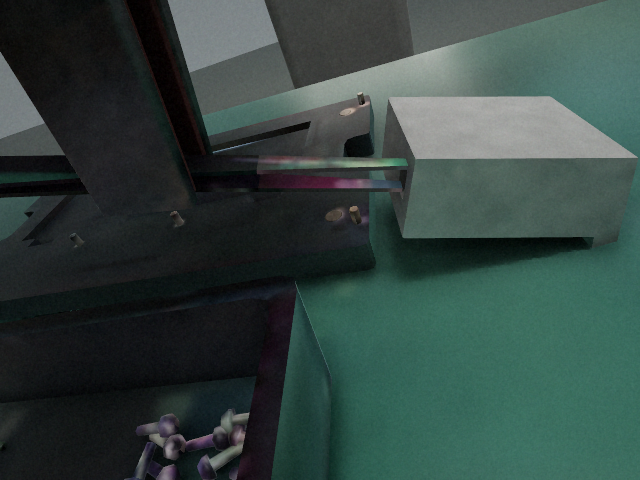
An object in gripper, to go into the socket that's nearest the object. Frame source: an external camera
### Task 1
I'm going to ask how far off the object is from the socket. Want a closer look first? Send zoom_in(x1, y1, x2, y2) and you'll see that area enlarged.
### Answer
zoom_in(280, 90, 460, 270)
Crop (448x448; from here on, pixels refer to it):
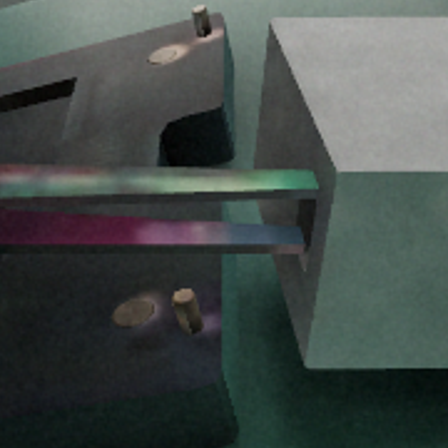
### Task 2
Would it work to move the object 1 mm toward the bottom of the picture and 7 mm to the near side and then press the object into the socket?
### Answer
No. That move goes the wrong way. Twist the object 6 deg counterclockwise, as seen from its tail end. Move the object 1 mm toward the bottom of the picture and 7 mm to the far side. Then guide it straight in.
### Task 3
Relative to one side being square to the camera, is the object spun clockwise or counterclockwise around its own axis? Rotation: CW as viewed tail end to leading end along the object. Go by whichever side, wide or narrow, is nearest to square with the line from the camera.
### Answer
clockwise
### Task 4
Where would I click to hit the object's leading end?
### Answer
[308, 212]
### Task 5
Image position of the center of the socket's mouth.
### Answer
[304, 220]
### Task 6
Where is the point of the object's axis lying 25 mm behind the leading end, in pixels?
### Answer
[66, 210]
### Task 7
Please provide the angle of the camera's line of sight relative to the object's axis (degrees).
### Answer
77 deg
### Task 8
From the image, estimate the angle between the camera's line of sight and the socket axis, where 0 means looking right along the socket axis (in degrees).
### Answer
77 deg
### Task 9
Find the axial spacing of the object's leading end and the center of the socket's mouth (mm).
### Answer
1 mm
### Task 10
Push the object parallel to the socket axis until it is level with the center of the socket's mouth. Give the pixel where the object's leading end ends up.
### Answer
[319, 212]
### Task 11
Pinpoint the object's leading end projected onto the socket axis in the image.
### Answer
[295, 220]
